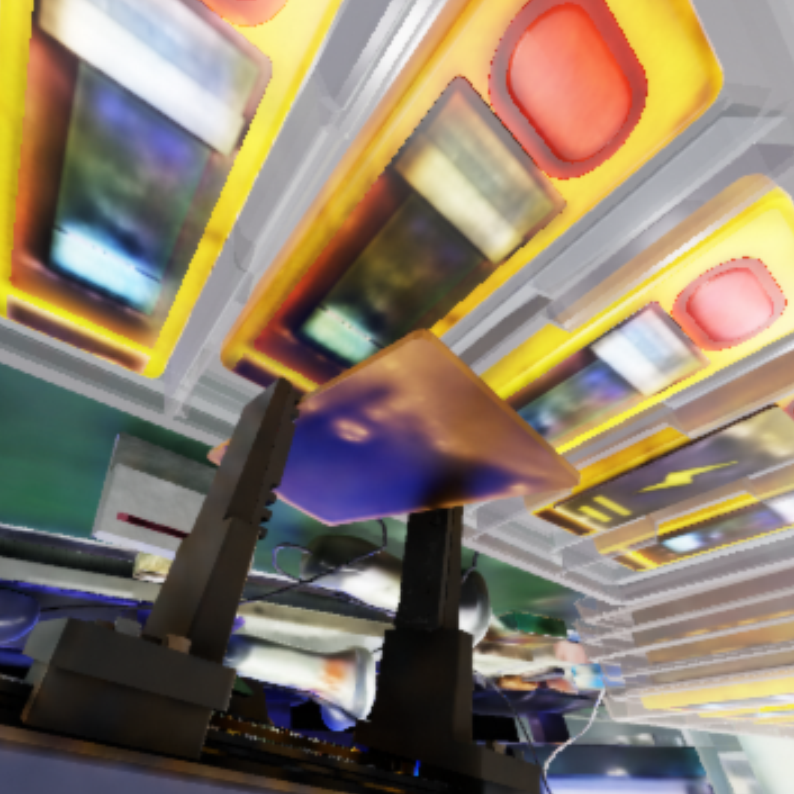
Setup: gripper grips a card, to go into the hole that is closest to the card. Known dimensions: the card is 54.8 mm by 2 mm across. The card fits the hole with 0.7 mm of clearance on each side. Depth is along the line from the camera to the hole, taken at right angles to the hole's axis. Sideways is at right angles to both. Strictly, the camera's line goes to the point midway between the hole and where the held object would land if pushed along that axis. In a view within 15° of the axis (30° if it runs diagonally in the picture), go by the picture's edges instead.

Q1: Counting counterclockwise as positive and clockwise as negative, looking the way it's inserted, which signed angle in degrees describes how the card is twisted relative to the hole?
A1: -7°

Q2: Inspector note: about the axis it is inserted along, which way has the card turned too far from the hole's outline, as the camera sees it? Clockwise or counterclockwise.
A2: clockwise

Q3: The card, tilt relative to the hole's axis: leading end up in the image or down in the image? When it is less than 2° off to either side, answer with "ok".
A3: Up

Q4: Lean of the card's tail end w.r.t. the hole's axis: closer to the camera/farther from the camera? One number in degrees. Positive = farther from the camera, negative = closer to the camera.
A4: -4
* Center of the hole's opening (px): (182,535)
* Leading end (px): (272,492)
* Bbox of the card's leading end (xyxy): [205, 452, 329, 526]
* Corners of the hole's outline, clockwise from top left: (128,514), (231,546), (230,553), (126,521)
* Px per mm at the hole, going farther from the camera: 1.8

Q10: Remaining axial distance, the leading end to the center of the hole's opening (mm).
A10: Unclear at this size: roughly 71 to 95 mm. A closer look would help.
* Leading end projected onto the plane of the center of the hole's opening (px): (182,533)
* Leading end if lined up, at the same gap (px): (271,493)
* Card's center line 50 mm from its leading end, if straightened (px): (376,443)
